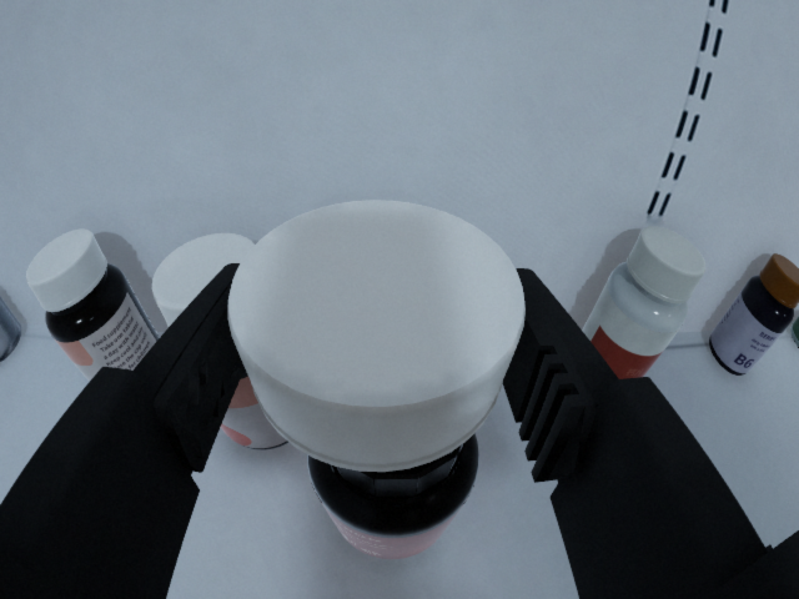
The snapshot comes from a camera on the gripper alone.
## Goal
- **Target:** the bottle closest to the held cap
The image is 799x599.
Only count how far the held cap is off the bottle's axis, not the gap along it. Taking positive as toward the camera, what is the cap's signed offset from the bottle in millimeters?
+6 mm

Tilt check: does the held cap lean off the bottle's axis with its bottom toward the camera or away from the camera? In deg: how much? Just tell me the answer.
Toward, 0.2 degrees

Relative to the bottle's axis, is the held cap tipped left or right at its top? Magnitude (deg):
Right, 0.8 degrees

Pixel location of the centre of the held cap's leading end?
(376, 350)

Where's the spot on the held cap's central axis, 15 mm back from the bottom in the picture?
(376, 292)

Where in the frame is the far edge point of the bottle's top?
(394, 347)

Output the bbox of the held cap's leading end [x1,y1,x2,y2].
[251, 268, 502, 471]

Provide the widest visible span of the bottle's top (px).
153 px

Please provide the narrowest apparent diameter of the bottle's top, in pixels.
132 px

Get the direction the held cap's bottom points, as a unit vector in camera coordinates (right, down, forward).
[-0.04, 0.71, 0.70]

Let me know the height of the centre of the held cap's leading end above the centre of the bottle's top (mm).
33 mm

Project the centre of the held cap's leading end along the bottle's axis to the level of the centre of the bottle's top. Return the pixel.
(379, 428)
